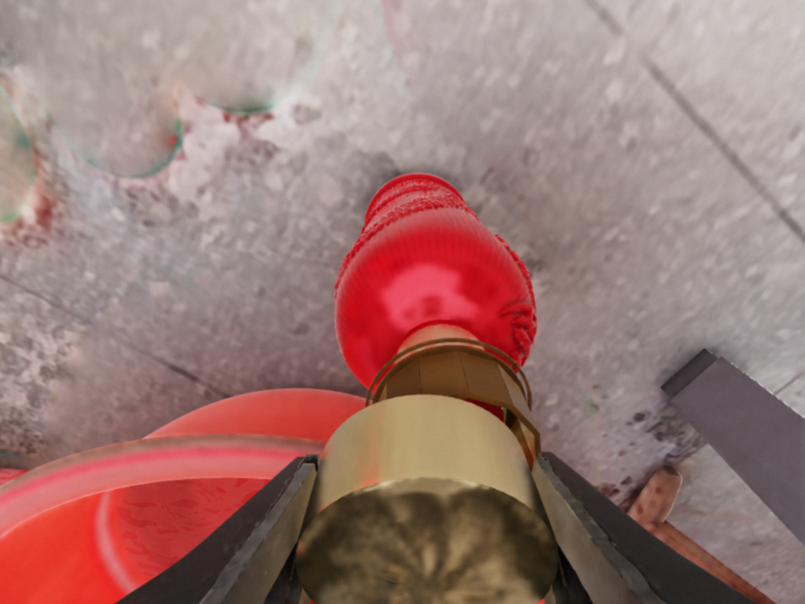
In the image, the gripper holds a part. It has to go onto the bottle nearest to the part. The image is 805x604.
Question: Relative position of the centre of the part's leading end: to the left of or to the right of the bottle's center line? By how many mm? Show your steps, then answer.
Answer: Leading end at (422, 476), bottle at (457, 462)
Gap along the axis ≈ 5.3 mm
Pushed straight on, it lands at (421, 458)
Its miss has a component of 36.0 px left
Scale that way ≈ 4.09 px/mm
Offset = 36.0 / 4.09 = 8.8 mm
So: 8.8 mm left
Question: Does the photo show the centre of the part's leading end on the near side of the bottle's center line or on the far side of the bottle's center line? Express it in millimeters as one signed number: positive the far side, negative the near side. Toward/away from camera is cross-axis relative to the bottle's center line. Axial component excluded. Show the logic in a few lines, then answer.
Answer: Leading end at (422, 476), bottle at (457, 462)
Gap along the axis ≈ 5.3 mm
Pushed straight on, it lands at (421, 458)
Its miss has a component of 8.0 px to the near side
Scale that way ≈ 3.05 px/mm
Offset = 8.0 / 3.05 = 2.6 mm
So: -2.6
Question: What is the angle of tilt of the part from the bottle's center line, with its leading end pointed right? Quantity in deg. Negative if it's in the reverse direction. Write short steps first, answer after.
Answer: Leading end at (422, 476)
20 mm back along its center line: (425, 561)
If it were straight, that would be at (428, 561)
The difference has a component of 2.5 px left
At about 5.3 px/mm, that's 2.5 / 5.3 = 0.5 mm
Its back end leans asin(0.5 / 20) = 1° that way, so its leading end points right
So: 1
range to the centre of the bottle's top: 11.0 cm
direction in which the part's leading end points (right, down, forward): [0.01, -0.42, 0.91]
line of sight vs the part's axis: 48°
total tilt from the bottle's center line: 1°
